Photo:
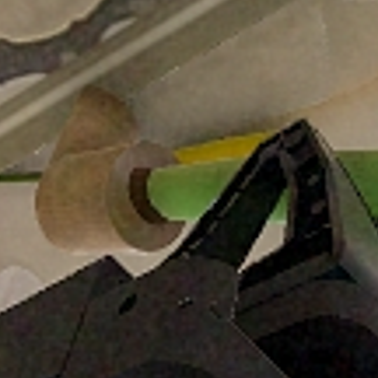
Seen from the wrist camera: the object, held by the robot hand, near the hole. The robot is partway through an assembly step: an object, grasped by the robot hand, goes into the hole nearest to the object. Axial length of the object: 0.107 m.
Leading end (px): (162, 195)
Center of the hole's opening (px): (149, 196)
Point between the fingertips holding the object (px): (313, 176)
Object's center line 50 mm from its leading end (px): (275, 188)
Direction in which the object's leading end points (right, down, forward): [-0.54, 0.18, 0.82]
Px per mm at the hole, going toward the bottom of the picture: 3.6
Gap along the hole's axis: 5.0 mm
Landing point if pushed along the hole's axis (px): (151, 196)
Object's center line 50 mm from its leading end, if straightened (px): (295, 181)
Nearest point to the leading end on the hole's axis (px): (160, 194)
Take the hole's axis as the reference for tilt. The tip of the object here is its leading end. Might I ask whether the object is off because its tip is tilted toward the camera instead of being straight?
No
